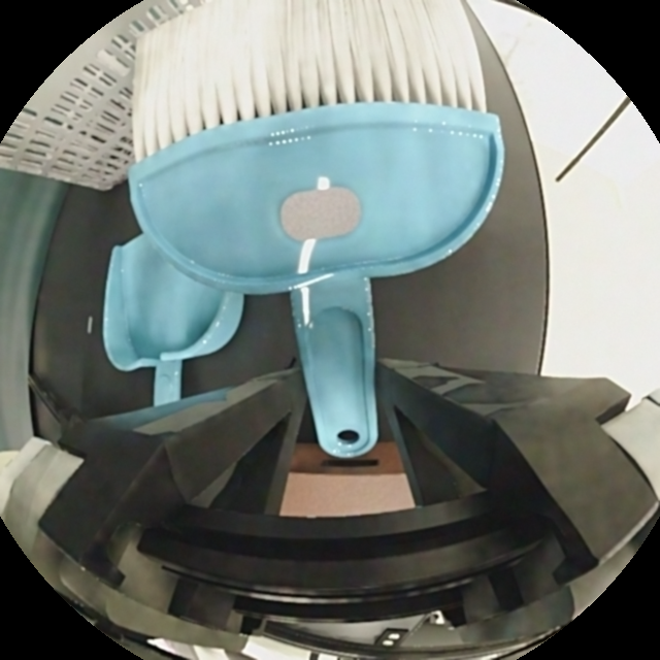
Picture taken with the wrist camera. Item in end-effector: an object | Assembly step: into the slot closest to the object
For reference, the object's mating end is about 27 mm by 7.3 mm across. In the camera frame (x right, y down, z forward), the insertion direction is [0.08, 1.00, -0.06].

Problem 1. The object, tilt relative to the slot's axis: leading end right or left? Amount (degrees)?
Right, 0.8°
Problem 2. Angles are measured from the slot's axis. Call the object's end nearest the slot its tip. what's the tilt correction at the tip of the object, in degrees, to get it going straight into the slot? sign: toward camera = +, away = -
+28.8°
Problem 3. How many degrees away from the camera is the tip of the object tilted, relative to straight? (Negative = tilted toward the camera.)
28.8°
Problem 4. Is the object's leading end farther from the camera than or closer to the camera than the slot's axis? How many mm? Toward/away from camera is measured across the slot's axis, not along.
Closer, 1.7 mm
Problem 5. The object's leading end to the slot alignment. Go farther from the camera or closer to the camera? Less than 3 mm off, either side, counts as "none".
none
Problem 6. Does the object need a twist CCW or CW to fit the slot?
It needs an 8.5° twist CW.
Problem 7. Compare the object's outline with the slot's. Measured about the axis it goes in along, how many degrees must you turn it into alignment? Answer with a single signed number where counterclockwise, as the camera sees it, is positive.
-8.5 degrees
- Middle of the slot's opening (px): (349, 463)
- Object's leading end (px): (349, 452)
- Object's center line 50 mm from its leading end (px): (341, 371)
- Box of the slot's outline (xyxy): [321, 459, 377, 466]
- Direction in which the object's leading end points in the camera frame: [0.10, 0.90, 0.43]
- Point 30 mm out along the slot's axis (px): (346, 408)
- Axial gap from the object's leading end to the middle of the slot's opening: 7.0 mm
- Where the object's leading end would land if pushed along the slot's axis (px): (349, 464)
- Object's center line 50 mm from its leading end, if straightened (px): (341, 352)
